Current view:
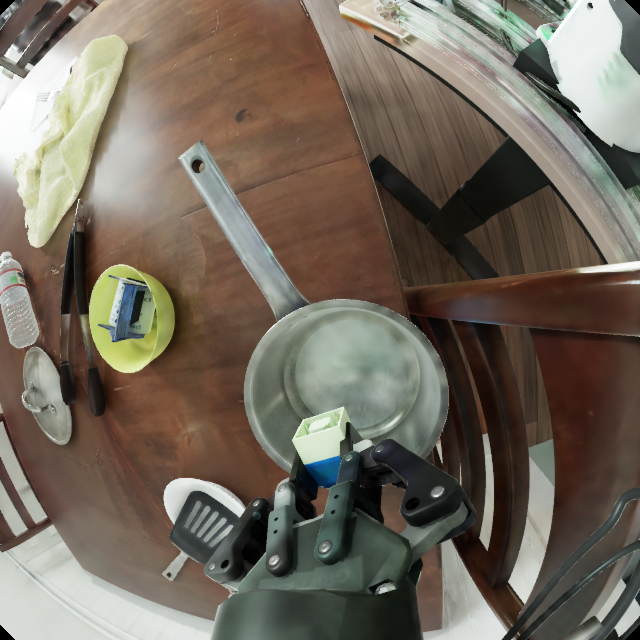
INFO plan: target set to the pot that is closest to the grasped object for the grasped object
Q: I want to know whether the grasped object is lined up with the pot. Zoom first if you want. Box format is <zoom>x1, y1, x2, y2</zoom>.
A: <zoom>240, 210, 620, 590</zoom>
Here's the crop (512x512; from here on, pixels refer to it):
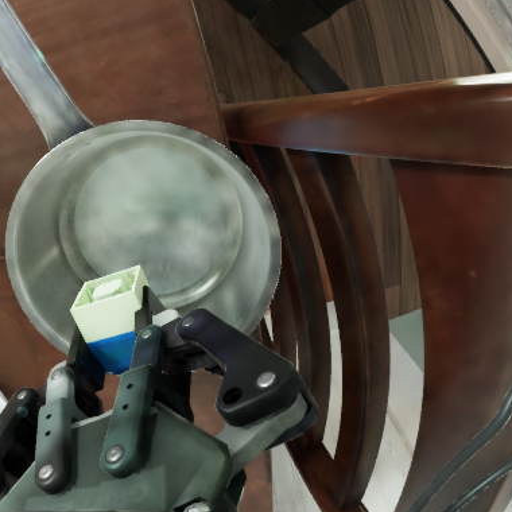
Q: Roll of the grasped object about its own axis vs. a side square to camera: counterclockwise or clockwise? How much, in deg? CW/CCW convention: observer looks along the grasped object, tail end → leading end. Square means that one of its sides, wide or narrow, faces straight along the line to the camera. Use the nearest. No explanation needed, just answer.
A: Counterclockwise, 35 degrees
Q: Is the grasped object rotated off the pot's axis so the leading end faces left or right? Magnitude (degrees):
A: Left, 1 degree
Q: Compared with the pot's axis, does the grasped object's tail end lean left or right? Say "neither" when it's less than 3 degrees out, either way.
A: neither
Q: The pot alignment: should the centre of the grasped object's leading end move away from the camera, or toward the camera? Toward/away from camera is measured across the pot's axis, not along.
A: Toward
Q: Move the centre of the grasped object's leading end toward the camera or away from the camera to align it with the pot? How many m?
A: Toward, 0.0203 m
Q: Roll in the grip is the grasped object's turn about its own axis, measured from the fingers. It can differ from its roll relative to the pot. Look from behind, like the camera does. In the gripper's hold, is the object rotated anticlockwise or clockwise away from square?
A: It's rotated clockwise by 11 degrees.
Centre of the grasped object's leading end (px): (125, 304)
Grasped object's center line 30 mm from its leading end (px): (118, 333)
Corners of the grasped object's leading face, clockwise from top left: (84, 282), (140, 264), (166, 325), (112, 340)
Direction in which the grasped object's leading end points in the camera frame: [0.16, -0.10, 0.98]
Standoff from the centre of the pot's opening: 0.0097 m
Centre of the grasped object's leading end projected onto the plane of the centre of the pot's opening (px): (128, 296)
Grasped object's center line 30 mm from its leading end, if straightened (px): (117, 333)
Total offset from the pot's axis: 0.0203 m
